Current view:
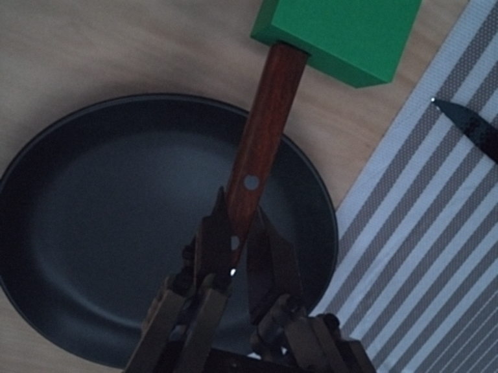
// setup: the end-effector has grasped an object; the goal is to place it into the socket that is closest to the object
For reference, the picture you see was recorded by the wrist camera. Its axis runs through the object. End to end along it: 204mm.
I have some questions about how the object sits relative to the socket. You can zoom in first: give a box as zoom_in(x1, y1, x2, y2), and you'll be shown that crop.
zoom_in(180, 10, 350, 180)
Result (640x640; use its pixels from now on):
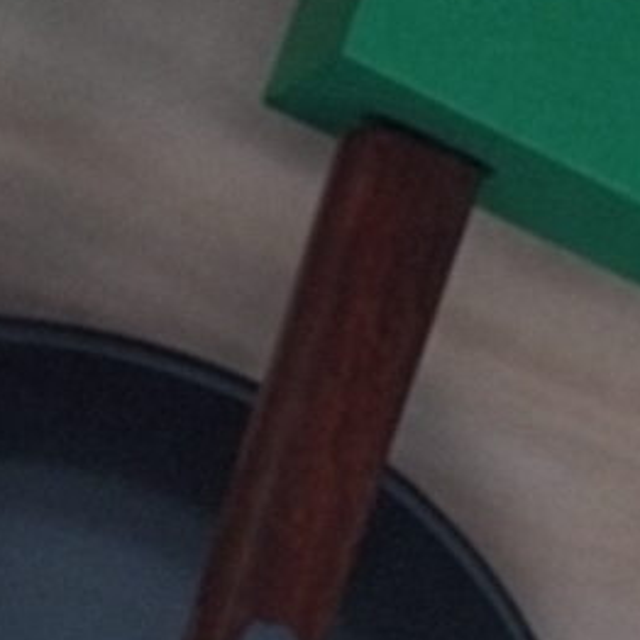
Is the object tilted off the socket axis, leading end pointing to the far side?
Yes
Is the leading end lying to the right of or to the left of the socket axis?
Left
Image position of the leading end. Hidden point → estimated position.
(409, 151)
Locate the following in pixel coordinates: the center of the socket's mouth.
(419, 147)
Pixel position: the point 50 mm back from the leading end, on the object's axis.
(280, 552)
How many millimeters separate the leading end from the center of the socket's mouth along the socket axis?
1.3 mm
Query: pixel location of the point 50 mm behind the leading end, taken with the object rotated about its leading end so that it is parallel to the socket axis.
(261, 550)
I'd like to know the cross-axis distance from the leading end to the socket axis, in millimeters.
2.0 mm
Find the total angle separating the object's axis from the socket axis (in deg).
6 deg
